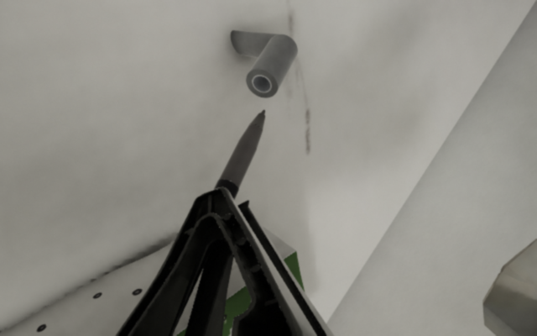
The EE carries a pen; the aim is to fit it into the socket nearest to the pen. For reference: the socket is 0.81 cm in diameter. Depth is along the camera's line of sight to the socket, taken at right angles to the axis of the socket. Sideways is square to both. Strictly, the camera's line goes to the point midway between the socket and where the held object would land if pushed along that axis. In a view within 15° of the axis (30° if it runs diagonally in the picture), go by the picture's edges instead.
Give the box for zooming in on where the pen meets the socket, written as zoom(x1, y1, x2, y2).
zoom(190, 20, 320, 150)
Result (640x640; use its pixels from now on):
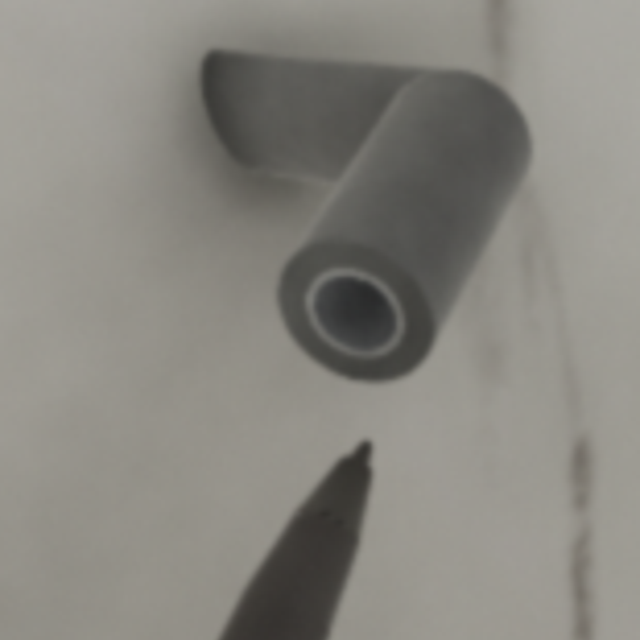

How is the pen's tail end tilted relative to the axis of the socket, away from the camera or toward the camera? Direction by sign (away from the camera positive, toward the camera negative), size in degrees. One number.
10

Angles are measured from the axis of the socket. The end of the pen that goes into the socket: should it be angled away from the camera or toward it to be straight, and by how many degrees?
Away from the camera, 10°

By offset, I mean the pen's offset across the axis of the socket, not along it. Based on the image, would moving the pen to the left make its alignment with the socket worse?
No

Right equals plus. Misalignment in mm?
7.0 mm

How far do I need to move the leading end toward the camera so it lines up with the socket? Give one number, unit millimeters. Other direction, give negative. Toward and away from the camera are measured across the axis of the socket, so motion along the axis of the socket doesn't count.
10.4

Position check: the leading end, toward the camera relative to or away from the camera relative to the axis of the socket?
Away

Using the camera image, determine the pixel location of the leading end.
(368, 441)

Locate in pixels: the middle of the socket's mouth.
(355, 313)

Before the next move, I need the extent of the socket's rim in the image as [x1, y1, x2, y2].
[313, 275, 396, 350]

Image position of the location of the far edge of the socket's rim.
(339, 343)

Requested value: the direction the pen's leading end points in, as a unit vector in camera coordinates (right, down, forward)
[0.35, -0.81, 0.48]

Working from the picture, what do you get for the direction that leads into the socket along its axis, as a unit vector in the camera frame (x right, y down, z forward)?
[0.33, -0.71, 0.62]

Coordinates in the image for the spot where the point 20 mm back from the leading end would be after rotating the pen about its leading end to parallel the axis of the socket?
(293, 578)

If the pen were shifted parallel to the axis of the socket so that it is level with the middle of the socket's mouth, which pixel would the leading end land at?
(377, 424)
